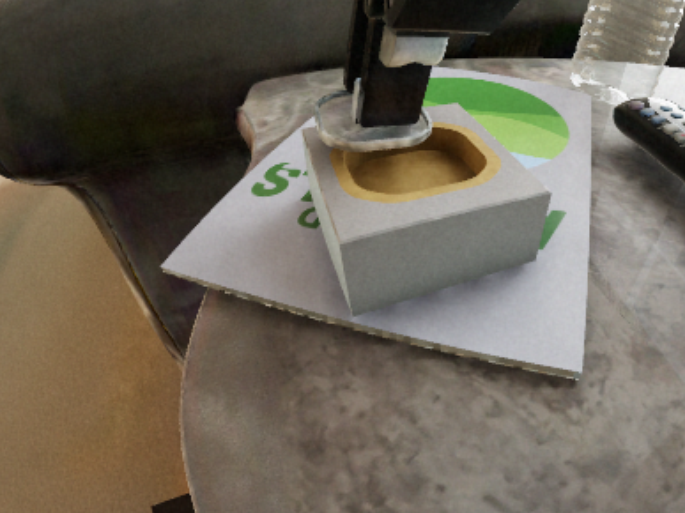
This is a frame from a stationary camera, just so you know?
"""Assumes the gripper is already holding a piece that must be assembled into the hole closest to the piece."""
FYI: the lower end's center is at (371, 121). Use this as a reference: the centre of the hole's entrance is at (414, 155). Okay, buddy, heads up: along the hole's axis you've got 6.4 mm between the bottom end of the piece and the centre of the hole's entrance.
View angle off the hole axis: 60.0°
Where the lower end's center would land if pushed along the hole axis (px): (372, 137)

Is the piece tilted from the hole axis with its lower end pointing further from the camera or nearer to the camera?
Further

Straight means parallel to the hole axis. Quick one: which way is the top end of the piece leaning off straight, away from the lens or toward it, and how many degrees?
Toward the lens, 8.3°

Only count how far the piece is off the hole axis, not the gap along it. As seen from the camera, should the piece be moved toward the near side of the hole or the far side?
near

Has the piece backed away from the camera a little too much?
Yes

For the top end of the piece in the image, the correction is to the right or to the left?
left

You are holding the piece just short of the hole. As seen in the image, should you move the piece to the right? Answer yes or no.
Yes
